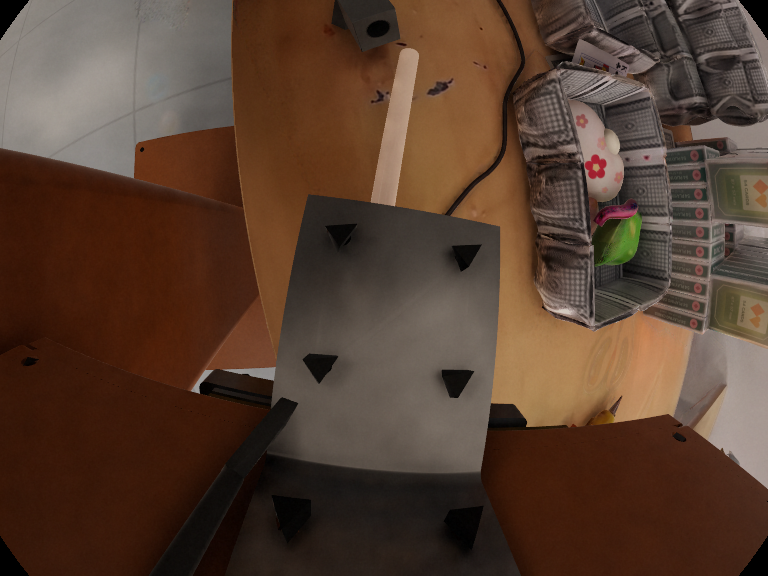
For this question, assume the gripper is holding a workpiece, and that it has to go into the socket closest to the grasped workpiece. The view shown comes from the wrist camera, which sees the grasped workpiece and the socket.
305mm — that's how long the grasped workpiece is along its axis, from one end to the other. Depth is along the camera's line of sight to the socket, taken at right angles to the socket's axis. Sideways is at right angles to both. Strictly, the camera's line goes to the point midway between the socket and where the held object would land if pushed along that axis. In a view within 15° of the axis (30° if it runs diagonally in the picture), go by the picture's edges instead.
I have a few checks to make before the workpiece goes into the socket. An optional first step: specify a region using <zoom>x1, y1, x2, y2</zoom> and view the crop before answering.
<zoom>330, 0, 450, 120</zoom>
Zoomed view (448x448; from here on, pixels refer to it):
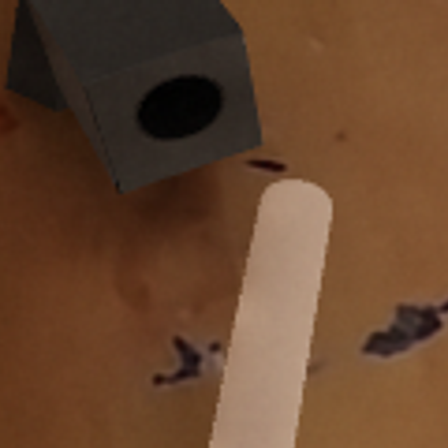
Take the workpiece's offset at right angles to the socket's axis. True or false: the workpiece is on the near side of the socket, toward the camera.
False
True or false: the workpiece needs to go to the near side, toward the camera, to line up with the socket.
True
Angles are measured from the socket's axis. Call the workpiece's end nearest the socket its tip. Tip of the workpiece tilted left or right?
Right
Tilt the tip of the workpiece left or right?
Left
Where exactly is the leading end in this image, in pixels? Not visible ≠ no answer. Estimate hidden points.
[296, 203]
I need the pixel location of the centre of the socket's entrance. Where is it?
[180, 108]
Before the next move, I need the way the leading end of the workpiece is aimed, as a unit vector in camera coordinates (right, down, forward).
[0.13, -0.99, 0.07]
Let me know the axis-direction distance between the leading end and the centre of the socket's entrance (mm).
29.4
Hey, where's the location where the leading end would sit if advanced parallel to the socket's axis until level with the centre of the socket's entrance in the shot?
[226, 99]
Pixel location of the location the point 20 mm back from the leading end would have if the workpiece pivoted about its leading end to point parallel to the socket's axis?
[350, 288]
